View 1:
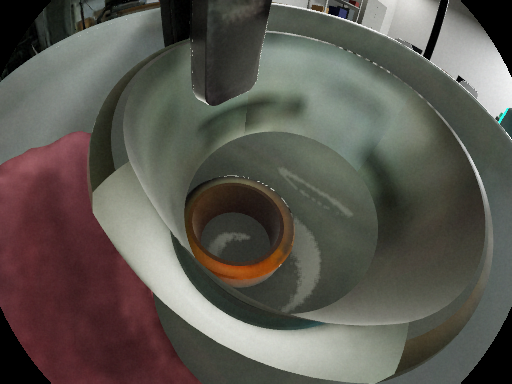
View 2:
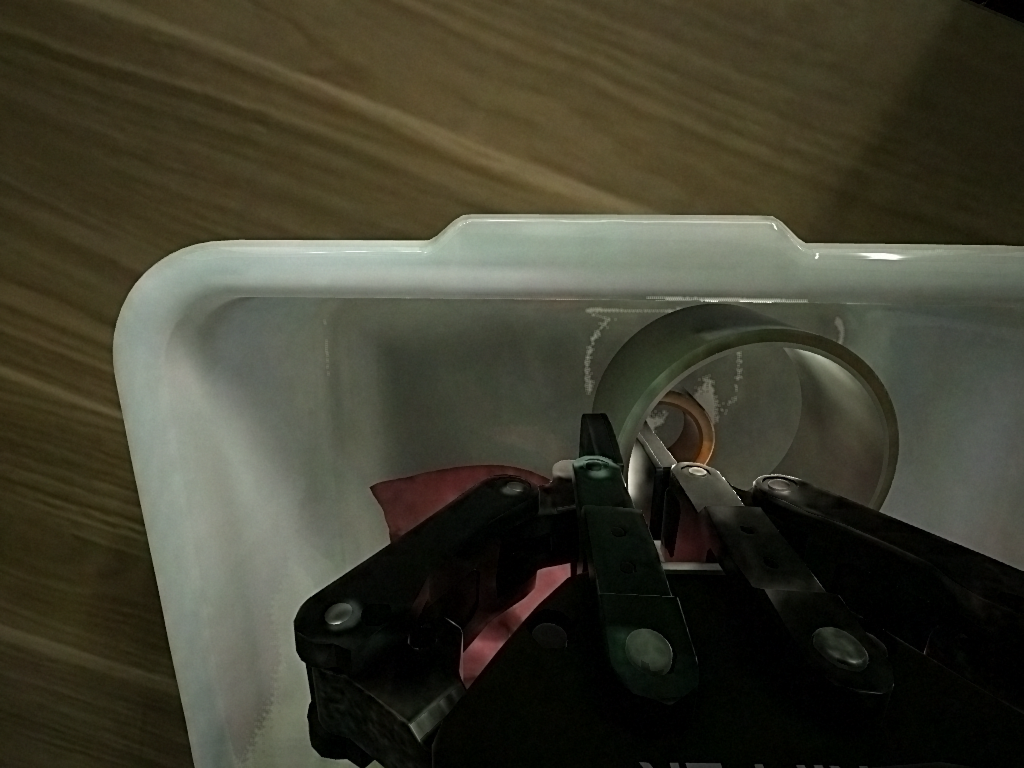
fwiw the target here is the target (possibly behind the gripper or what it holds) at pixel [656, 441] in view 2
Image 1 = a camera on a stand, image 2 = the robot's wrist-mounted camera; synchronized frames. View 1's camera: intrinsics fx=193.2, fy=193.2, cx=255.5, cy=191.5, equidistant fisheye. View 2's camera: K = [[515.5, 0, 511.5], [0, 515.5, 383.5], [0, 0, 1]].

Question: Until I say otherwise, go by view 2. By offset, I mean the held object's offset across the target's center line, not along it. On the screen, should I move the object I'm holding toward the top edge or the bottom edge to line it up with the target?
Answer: bottom

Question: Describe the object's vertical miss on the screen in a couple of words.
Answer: Too far up

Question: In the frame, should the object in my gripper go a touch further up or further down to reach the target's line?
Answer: down

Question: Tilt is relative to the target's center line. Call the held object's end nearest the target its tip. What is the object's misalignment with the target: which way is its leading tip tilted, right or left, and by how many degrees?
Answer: Left, 3 degrees

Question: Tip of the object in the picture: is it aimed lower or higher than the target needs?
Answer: higher

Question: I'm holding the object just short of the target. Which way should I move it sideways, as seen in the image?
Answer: Left.
